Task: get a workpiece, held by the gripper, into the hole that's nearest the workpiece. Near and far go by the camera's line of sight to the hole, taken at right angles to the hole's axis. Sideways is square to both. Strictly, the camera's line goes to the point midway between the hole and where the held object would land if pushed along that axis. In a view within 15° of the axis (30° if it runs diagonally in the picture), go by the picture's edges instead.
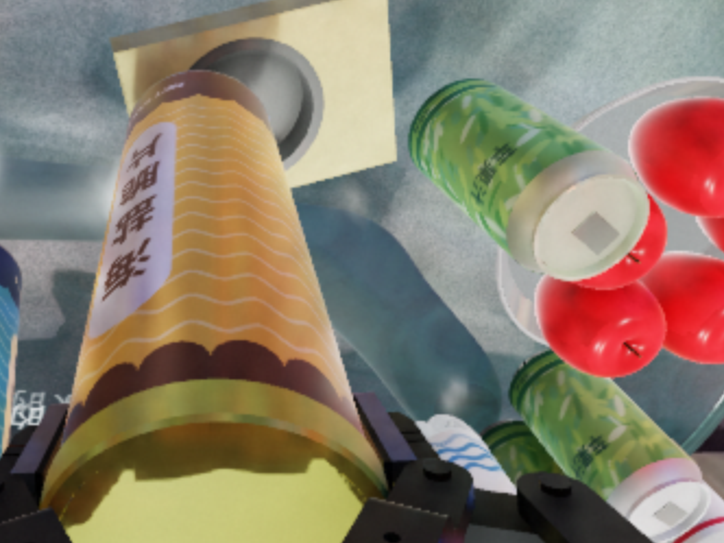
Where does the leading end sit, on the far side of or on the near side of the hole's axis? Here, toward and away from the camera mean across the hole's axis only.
Near side

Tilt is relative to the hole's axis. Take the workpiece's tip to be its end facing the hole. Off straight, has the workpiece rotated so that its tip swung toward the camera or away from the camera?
Away from the camera

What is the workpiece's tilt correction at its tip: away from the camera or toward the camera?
The tip needs 6° toward the camera.

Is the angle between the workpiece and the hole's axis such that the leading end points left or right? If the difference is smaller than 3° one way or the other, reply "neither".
Right

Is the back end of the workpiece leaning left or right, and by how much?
Left, 8°

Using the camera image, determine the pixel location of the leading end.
x=199, y=138

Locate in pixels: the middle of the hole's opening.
x=248, y=115

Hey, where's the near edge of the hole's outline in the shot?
x=218, y=59

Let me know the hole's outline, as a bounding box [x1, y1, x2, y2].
[181, 49, 313, 175]

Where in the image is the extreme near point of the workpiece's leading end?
x=164, y=77

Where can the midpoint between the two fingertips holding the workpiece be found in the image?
x=213, y=436

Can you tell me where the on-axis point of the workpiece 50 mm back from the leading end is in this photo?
x=201, y=189

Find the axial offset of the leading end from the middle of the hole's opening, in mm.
31 mm

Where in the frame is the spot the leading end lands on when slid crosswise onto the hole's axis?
x=264, y=139

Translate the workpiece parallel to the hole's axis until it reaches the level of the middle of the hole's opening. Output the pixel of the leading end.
x=187, y=113
